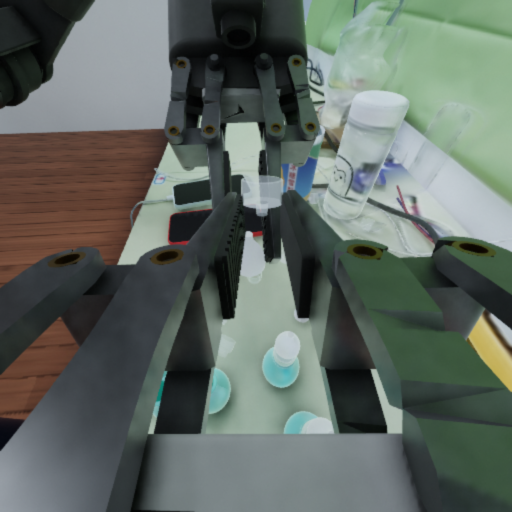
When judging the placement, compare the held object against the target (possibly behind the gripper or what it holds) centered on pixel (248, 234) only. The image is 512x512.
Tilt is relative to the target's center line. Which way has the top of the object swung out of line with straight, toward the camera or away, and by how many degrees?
Away from the camera, 21.1°

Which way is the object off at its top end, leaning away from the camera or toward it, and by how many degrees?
Away from the camera, 21.1°

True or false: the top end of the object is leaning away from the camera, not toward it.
True

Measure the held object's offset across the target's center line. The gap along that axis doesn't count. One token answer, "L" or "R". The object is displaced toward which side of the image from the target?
R

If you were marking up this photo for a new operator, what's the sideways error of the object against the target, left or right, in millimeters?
Right, 7.0 mm

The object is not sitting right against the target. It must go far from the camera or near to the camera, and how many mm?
Near to the camera, by 1.3 mm.

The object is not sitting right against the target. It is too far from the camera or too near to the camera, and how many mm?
Too far from the camera, by 1.3 mm.

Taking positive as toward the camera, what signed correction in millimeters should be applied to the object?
+1.3 mm
